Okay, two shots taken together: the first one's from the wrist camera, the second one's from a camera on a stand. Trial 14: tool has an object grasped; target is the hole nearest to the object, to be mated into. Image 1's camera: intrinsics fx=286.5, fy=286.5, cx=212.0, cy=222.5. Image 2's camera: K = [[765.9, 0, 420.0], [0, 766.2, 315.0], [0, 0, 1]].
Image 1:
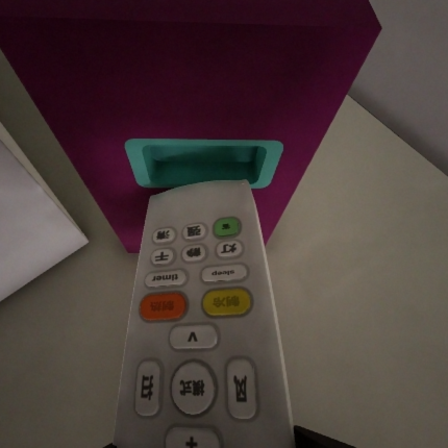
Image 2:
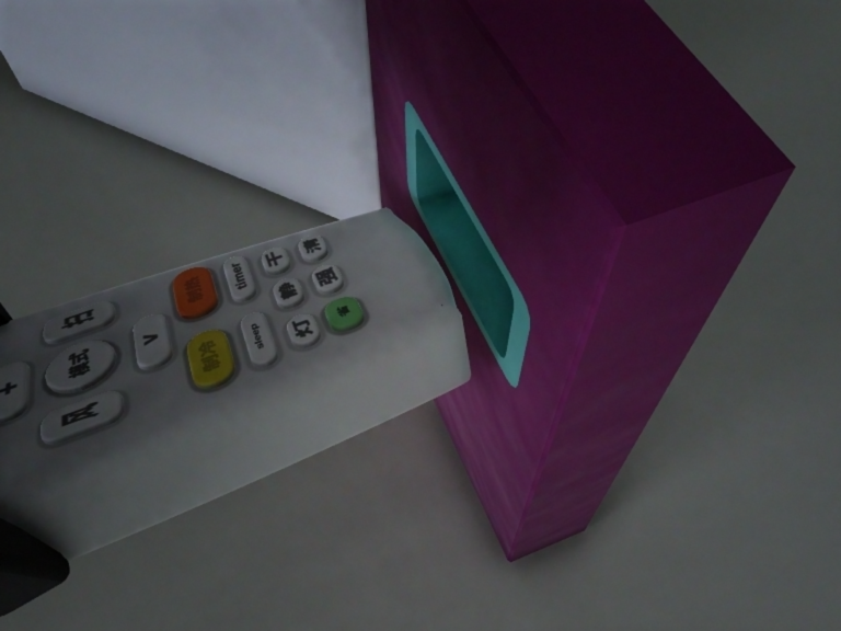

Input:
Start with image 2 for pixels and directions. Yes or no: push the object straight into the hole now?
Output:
No. Twist the object 18° clockwise, as seen from its back end. Move the object 6.6 mm toward the top of the picture and 10.3 mm nearer to the camera. Then push it straight in.
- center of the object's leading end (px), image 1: (203, 193)
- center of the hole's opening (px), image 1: (204, 166)
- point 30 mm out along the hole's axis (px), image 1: (205, 243)
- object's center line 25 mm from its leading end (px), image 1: (203, 254)
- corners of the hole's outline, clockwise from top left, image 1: (140, 144), (268, 146), (256, 184), (150, 183)
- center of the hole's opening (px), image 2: (459, 242)
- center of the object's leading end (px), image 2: (439, 285)
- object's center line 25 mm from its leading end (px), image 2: (318, 329)
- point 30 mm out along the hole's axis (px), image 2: (302, 294)
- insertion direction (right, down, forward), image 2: [0.93, -0.33, 0.20]
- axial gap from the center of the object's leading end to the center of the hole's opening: 3.7 mm
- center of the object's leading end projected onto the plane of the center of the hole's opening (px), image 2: (456, 279)
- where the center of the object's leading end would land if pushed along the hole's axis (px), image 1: (203, 185)
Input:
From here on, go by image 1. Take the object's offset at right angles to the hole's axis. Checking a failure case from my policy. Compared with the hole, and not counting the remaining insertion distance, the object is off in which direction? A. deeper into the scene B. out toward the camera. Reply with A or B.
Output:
A
